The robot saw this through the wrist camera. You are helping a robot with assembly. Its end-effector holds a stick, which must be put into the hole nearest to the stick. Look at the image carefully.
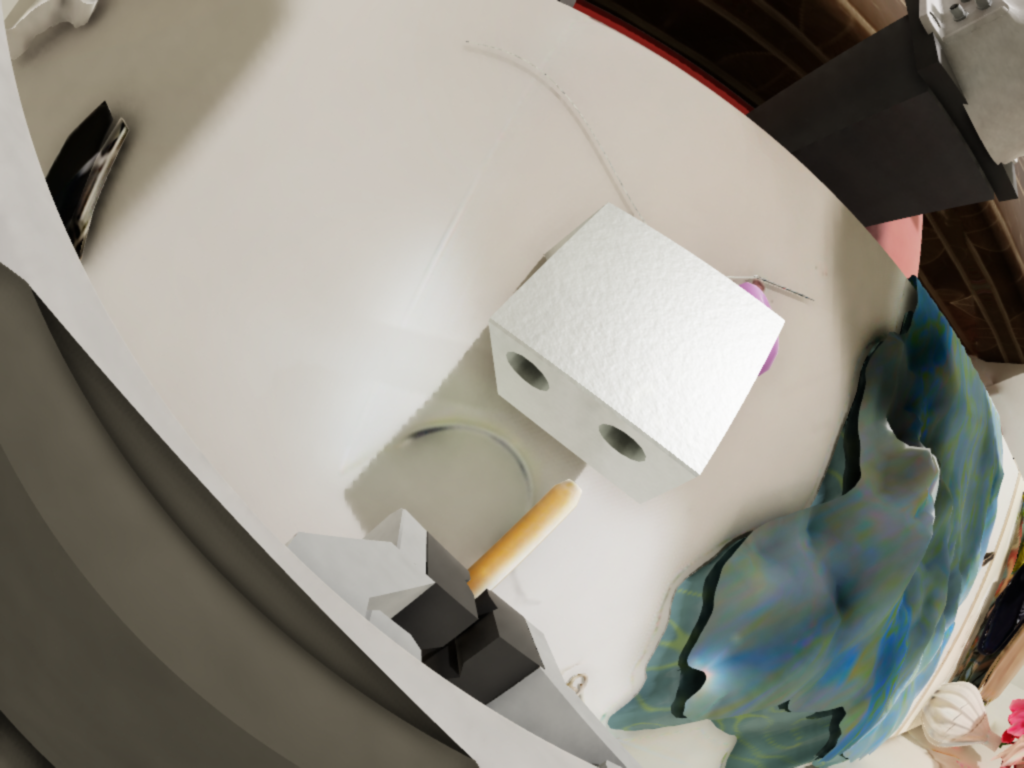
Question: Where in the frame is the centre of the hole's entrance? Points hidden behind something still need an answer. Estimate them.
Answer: (621,443)

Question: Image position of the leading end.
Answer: (575,485)

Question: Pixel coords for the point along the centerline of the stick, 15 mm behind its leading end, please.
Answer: (511,549)

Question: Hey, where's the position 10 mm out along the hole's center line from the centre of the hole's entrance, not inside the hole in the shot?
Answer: (586,489)

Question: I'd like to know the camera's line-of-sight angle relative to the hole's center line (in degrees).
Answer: 71

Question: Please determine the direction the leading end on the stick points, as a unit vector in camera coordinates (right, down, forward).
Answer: [0.71, -0.66, 0.26]

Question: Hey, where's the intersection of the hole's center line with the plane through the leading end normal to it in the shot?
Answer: (585,490)

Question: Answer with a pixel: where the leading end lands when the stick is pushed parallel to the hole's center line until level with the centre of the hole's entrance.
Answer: (611,439)

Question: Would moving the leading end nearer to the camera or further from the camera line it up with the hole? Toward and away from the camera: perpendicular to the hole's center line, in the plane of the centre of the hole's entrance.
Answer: nearer

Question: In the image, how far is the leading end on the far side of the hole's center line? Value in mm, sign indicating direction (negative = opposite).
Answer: 1.9

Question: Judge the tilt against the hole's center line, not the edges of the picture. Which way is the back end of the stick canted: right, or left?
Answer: It's canted left.

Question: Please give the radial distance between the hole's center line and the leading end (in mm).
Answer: 2.7
